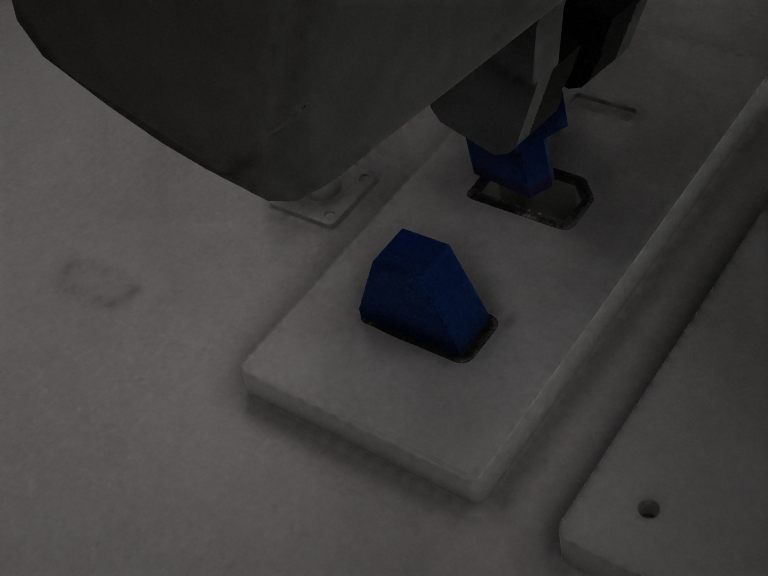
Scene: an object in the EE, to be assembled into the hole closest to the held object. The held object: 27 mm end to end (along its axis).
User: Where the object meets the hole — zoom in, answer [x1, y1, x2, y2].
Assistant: [420, 70, 610, 260]
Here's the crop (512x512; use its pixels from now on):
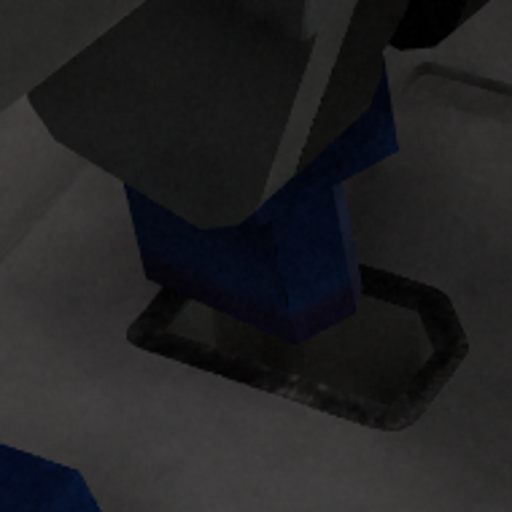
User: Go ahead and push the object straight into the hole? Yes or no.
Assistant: No. Swing the object's tail end 4° right and 14° towards the camera, pivoting on its lower end. Shift the object 2.9 mm right and 1.6 mm towards the camera. Then push it straight in.
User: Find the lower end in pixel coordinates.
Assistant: (262,288)
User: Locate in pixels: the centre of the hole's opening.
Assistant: (308,325)
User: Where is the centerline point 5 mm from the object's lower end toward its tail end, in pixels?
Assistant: (250,227)
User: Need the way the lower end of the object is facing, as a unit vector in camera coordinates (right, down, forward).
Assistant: [0.24, 0.82, 0.53]
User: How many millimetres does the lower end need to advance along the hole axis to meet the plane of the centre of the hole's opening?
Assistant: 2.6 mm
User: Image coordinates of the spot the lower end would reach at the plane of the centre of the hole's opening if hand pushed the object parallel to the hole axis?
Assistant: (266,315)
